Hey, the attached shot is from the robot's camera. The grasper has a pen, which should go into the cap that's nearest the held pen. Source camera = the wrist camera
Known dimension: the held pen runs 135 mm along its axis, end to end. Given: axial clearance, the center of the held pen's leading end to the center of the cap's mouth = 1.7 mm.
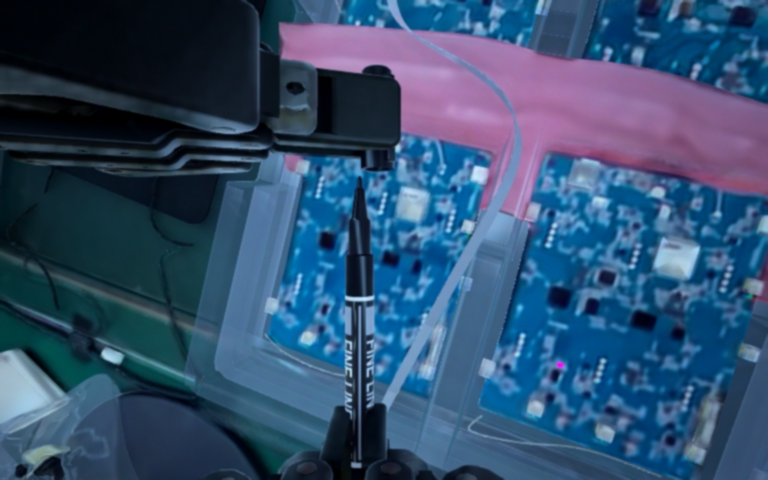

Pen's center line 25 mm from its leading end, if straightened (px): (359, 250)
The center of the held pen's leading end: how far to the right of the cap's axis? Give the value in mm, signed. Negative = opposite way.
-6
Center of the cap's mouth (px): (377, 168)
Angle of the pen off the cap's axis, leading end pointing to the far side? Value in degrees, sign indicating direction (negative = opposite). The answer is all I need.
-2
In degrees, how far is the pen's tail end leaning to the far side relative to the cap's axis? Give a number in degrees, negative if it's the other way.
+2
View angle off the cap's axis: 81°
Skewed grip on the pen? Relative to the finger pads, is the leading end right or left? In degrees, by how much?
1° right
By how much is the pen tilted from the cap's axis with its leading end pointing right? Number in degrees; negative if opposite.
0
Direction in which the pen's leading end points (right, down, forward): [0.00, -1.00, -0.04]
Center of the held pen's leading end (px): (359, 176)
